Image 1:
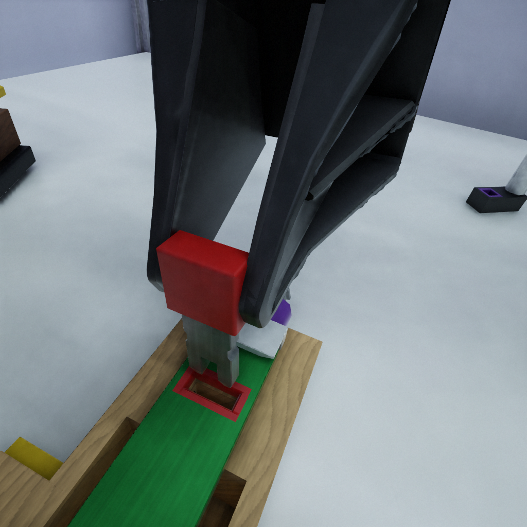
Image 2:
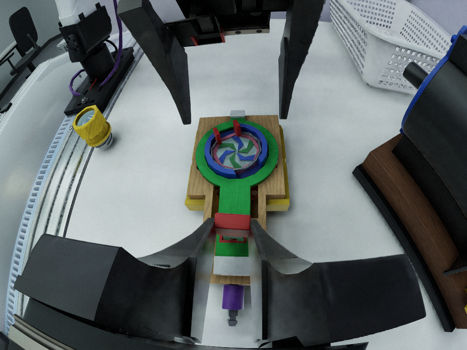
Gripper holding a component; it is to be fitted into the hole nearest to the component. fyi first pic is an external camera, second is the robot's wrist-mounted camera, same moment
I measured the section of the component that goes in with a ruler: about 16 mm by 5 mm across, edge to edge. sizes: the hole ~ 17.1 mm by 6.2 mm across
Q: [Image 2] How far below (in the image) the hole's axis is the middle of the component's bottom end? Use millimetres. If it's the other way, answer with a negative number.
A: 3
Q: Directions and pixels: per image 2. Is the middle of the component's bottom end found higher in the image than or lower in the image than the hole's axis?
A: lower
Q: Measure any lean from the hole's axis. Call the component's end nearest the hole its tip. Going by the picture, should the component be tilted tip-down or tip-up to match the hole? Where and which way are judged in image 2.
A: tip-down
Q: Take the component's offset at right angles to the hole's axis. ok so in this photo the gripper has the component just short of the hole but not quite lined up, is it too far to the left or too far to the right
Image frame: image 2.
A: too far to the right
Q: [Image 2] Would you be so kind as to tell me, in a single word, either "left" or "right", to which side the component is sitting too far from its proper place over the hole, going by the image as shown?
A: right
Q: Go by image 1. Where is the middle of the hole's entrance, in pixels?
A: (212, 389)
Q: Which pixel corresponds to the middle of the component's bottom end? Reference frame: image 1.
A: (214, 377)
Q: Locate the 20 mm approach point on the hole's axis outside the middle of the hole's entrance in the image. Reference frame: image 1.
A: (213, 355)
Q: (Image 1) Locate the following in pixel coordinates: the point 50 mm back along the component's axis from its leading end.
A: (205, 257)
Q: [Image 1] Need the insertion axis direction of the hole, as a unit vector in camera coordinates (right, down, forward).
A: [-0.11, 0.74, 0.66]
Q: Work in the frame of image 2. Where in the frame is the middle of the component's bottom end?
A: (233, 238)
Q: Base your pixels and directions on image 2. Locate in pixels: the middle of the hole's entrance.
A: (233, 235)
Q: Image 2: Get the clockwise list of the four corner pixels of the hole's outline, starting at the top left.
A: (222, 231), (243, 232), (243, 239), (222, 239)
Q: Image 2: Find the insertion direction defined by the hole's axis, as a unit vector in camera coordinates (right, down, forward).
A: [0.09, 0.49, 0.87]
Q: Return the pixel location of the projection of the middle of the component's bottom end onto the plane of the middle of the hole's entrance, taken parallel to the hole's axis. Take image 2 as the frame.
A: (234, 239)
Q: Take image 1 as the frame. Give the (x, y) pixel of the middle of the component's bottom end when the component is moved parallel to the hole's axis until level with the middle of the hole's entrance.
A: (214, 381)
